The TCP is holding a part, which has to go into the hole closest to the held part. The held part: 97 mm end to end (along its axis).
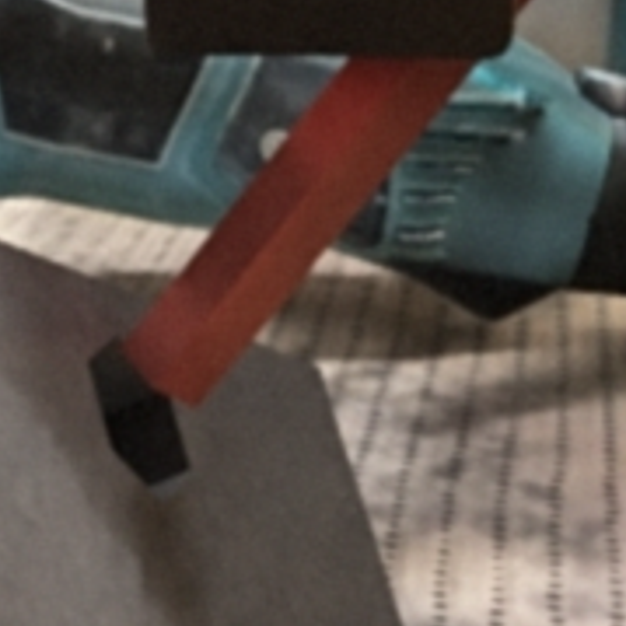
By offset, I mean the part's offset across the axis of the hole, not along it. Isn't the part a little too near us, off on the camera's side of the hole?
No
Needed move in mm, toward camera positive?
2 mm
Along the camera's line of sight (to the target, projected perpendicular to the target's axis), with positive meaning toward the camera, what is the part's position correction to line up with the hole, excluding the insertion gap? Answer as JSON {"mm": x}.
{"mm": 2}
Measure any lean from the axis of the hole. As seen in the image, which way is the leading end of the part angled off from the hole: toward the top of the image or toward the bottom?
bottom
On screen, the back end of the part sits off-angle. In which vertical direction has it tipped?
Up
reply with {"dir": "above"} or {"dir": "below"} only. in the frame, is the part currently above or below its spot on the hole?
{"dir": "above"}
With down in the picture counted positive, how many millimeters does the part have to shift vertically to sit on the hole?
2 mm
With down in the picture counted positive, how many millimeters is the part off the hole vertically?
-2 mm
